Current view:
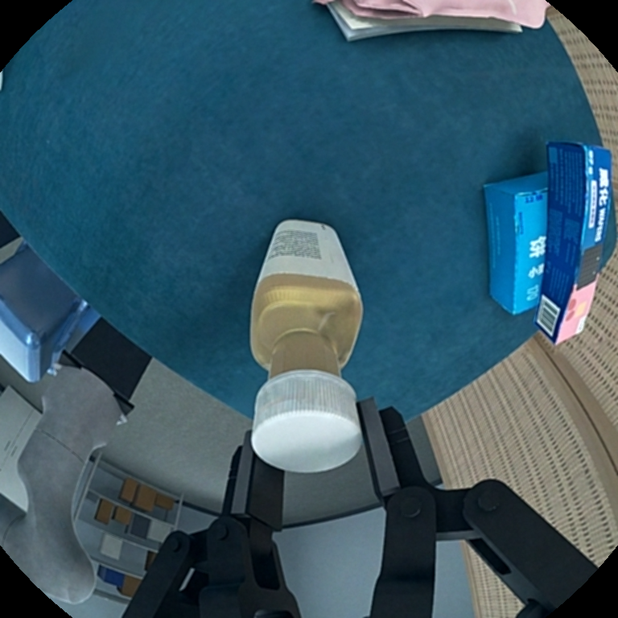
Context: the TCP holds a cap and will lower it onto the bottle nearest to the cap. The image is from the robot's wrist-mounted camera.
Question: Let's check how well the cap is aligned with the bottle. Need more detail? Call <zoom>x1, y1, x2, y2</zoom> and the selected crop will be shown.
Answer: <zoom>200, 330, 370, 500</zoom>
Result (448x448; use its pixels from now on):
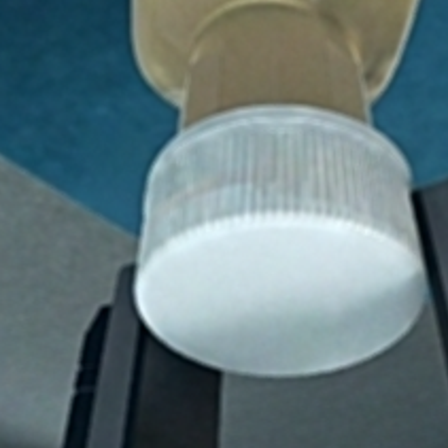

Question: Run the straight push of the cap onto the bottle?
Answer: No. Swing the cap's tail end 7 deg away from the camera, pivoting on its leading end. Move the cap 6.0 mm away from the camera. Then slide it straight on.
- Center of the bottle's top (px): (276, 167)
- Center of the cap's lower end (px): (279, 205)
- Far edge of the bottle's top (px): (277, 224)
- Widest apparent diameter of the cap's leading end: 266 px
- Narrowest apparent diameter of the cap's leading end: 178 px
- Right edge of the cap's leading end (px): (413, 200)
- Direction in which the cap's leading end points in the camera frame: [-0.02, -0.44, 0.90]
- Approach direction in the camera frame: [-0.02, -0.54, 0.84]
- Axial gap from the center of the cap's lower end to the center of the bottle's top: 11.9 mm
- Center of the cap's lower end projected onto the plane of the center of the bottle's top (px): (278, 143)
